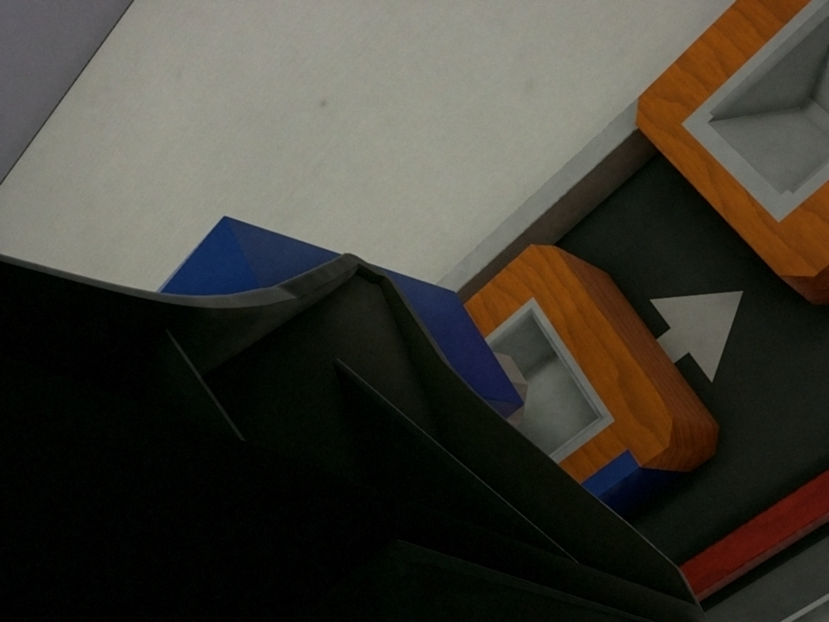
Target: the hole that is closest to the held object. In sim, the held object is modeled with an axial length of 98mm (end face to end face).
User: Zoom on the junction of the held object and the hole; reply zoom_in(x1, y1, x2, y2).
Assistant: zoom_in(330, 272, 680, 622)
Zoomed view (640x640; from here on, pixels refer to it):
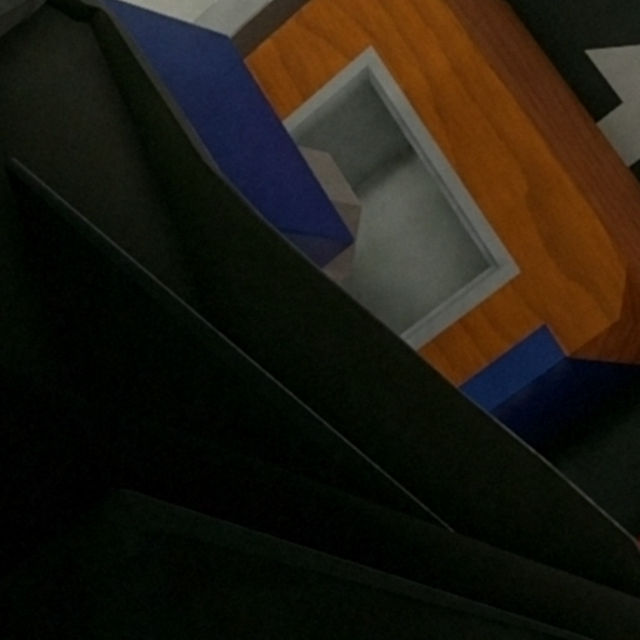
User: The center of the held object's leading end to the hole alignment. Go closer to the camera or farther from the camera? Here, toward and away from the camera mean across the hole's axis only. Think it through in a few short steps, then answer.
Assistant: Leading end at (289, 227), hole at (337, 238)
Gap along the axis ≈ 16.5 mm
Pushed straight in, it lands at (353, 240)
Its miss has a component of 15.7 px closer to the camera
Scale that way ≈ 6.44 px/mm
Offset = 15.7 / 6.44 = 2.4 mm
Answer: farther
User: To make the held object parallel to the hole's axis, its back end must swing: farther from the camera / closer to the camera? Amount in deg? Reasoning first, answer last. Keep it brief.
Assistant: If it were straight, the held object would be seen about 32° from end-on
It's seen about 31° from end-on
Its back end leans 32 - 31 = 1° closer to the camera, so its leading end points farther from the camera
Answer: farther, 1°
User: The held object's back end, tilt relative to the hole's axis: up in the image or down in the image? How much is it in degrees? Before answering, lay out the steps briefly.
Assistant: Leading end at (289, 227)
10 mm back along its center line: (247, 220)
If it were straight, that would be at (245, 218)
The difference has a component of 1.7 px down in the image
At about 8.24 px/mm, that's 1.7 / 8.24 = 0.2 mm
Its back end leans asin(0.2 / 10) = 1° that way, so its leading end points up in the image
Answer: down, 1°
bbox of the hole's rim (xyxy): [199, 69, 495, 410]
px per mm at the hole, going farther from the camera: 6.4
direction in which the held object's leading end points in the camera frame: [0.58, 0.16, 0.80]
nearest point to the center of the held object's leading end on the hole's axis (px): (272, 225)
